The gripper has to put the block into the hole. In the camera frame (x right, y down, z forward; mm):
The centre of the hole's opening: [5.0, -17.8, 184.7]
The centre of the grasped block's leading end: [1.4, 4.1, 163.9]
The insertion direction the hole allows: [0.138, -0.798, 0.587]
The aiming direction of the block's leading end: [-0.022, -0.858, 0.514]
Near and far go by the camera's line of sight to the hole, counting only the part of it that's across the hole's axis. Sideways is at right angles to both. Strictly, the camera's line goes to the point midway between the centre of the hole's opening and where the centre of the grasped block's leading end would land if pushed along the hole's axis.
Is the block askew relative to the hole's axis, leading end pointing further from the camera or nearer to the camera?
Nearer
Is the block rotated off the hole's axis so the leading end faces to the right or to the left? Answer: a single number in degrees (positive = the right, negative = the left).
-10
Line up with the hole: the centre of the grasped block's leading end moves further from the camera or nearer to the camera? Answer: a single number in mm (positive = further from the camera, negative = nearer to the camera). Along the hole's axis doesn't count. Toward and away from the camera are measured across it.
+3.8
